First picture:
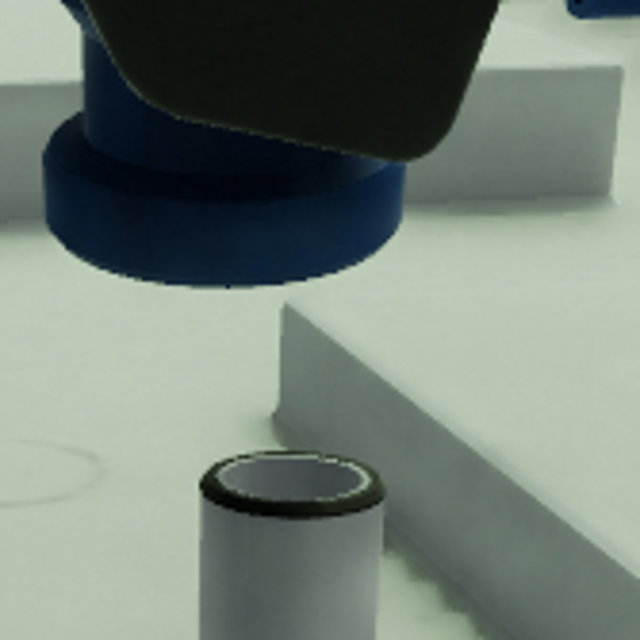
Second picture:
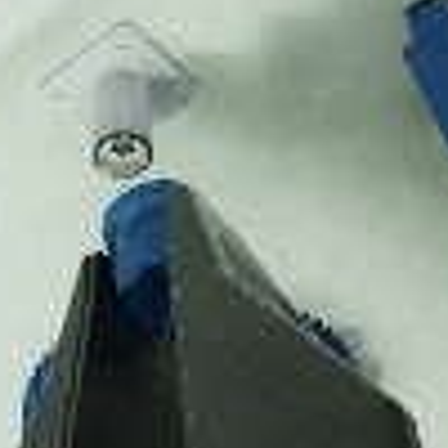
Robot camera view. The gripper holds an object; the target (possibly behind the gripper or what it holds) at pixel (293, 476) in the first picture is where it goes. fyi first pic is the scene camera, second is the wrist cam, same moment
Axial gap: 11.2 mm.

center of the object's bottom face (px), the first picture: (223, 226)
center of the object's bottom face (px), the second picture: (155, 220)
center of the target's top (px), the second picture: (122, 157)
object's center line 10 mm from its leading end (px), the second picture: (167, 269)
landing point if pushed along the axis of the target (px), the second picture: (152, 166)
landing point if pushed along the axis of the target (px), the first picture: (217, 495)
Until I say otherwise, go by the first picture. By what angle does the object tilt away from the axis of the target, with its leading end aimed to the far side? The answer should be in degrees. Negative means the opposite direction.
8
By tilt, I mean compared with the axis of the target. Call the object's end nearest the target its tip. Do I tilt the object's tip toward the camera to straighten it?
Yes.
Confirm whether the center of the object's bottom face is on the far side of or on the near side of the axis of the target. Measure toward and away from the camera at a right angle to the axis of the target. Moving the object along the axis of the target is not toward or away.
near side
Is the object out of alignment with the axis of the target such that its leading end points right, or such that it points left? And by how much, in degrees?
1° right
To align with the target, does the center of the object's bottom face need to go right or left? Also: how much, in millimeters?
3.3 mm right
